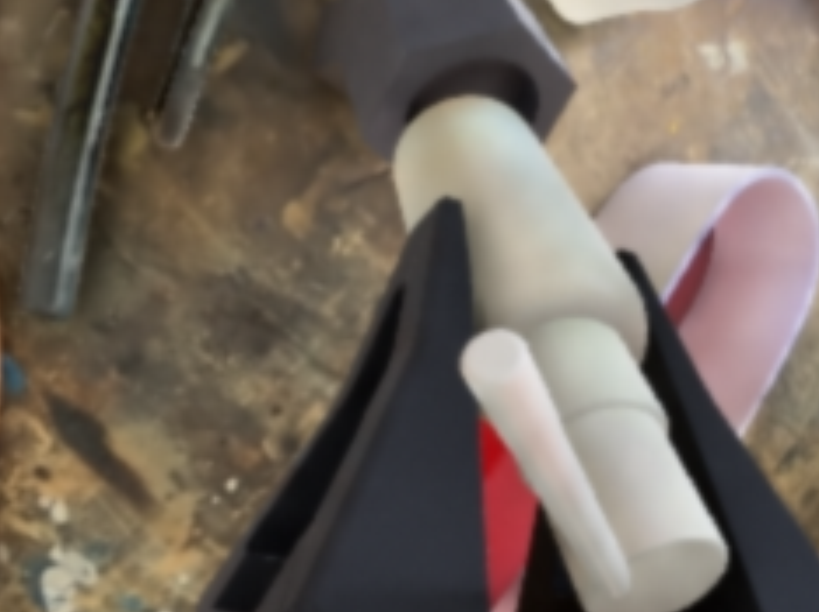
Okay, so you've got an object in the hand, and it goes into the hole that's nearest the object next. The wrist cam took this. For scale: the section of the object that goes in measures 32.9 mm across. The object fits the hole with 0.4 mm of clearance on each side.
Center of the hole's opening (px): [473, 115]
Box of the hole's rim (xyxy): [405, 58, 539, 167]
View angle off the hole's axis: 43°
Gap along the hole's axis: 13.3 mm
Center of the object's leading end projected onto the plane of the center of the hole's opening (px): [448, 123]

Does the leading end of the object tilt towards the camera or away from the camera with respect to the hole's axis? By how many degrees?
Away, 19°

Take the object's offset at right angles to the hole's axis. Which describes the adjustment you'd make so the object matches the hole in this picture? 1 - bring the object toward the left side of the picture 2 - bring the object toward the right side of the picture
2
